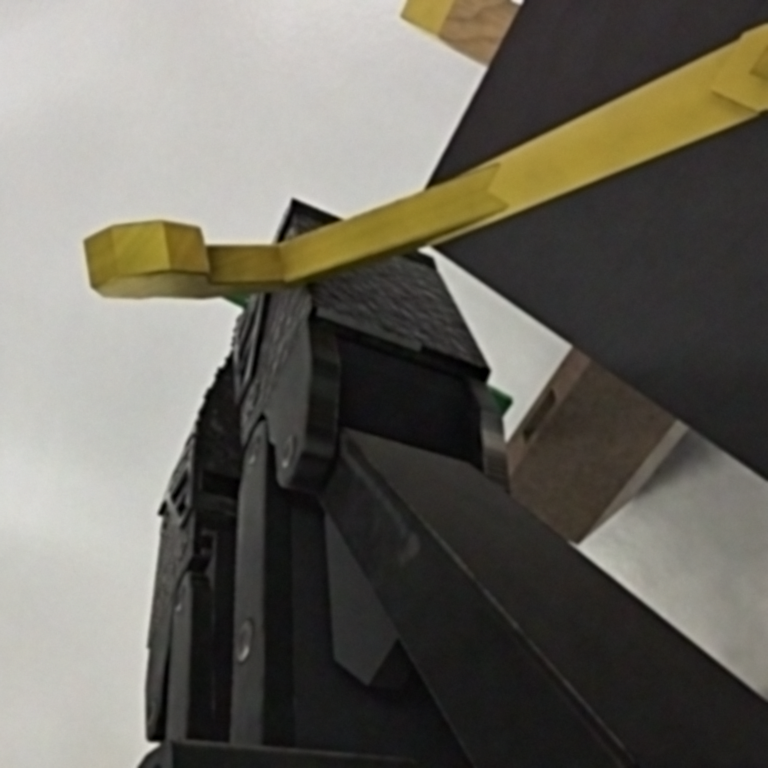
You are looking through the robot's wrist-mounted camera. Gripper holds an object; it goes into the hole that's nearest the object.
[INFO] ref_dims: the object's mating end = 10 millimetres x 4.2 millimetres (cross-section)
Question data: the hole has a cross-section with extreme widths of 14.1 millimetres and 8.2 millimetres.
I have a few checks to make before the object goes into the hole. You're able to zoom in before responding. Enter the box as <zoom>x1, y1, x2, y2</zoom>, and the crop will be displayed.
<zoom>470, 360, 610, 500</zoom>
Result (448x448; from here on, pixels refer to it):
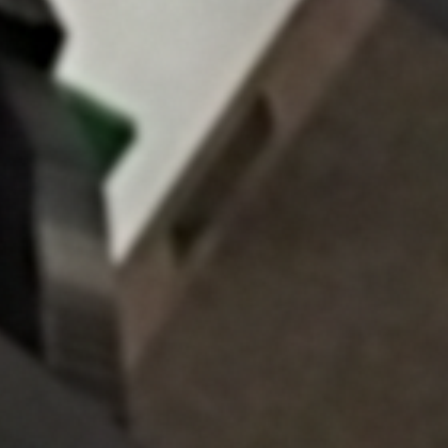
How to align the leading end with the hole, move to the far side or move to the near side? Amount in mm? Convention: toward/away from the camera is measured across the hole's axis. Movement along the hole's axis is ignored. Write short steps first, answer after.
Leading end at (107, 175), hole at (220, 179)
Gap along the axis ≈ 6.5 mm
Pushed straight in, it lands at (178, 213)
Its miss has a component of 20.0 px to the far side
Scale that way ≈ 3.93 px/mm
Offset = 20.0 / 3.93 = 5.1 mm
Answer: Near side, 5.1 mm
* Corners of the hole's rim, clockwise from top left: (264, 85), (278, 127), (175, 275), (165, 228)
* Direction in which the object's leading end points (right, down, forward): [0.89, 0.45, 0.09]
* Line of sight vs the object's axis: 74°
